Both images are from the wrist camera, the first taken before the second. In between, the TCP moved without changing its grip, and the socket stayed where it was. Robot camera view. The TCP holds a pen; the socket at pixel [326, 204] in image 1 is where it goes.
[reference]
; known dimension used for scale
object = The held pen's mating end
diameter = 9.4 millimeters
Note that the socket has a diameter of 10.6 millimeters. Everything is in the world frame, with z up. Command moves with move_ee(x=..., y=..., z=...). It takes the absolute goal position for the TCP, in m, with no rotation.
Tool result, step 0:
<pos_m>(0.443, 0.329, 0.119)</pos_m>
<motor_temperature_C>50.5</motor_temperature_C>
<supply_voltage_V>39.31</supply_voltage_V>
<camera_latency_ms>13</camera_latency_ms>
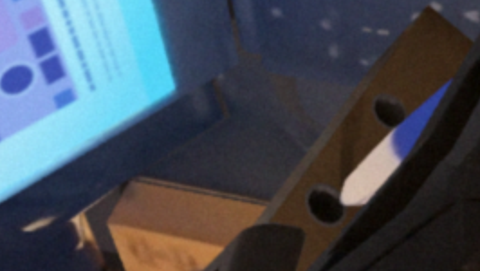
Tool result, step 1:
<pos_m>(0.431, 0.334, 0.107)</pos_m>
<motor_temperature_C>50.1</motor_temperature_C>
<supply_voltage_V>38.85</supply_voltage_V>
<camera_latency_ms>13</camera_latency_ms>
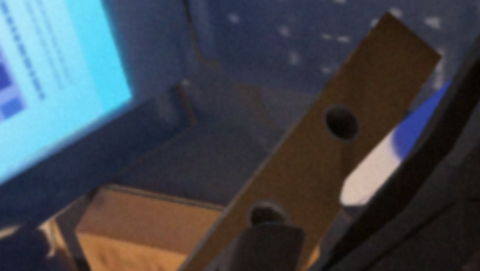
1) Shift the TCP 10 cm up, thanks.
move_ee(x=0.431, y=0.334, z=0.207)
